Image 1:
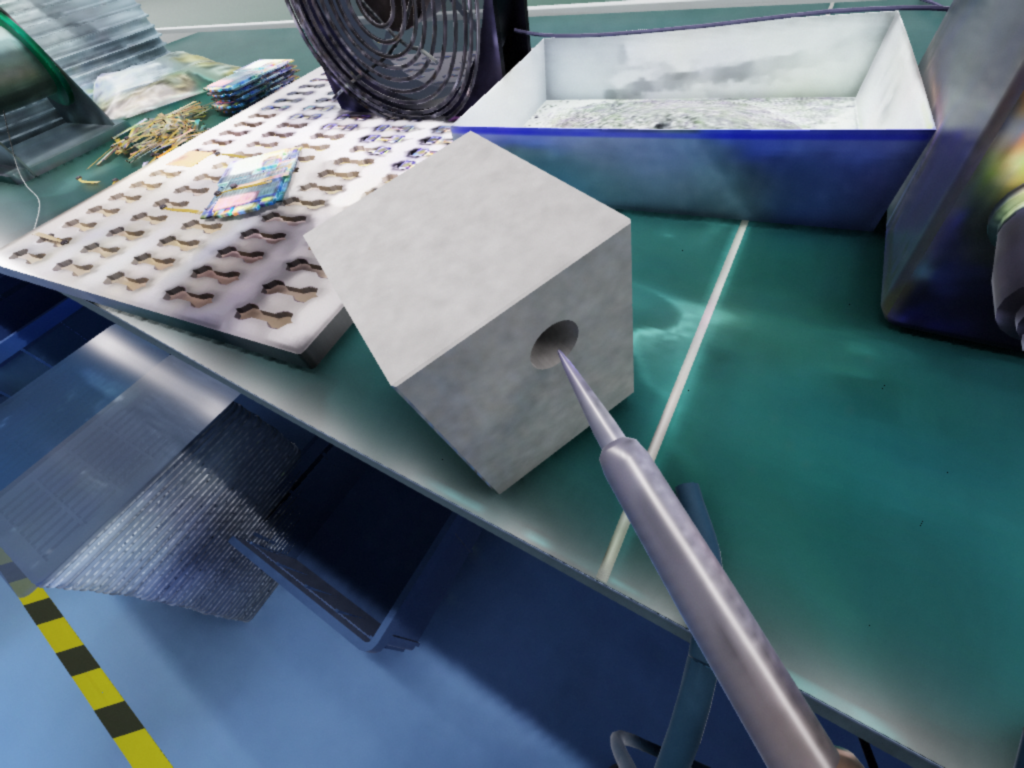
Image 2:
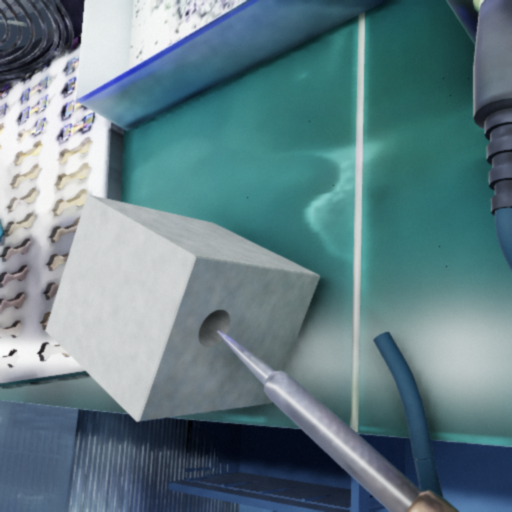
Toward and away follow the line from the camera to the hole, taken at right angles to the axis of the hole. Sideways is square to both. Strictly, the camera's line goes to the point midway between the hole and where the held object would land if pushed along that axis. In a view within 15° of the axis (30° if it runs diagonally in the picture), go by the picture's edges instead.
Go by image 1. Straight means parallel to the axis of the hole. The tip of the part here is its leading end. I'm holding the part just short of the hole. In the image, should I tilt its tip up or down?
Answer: Down
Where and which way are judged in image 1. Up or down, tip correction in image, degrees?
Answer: Down 13.7°
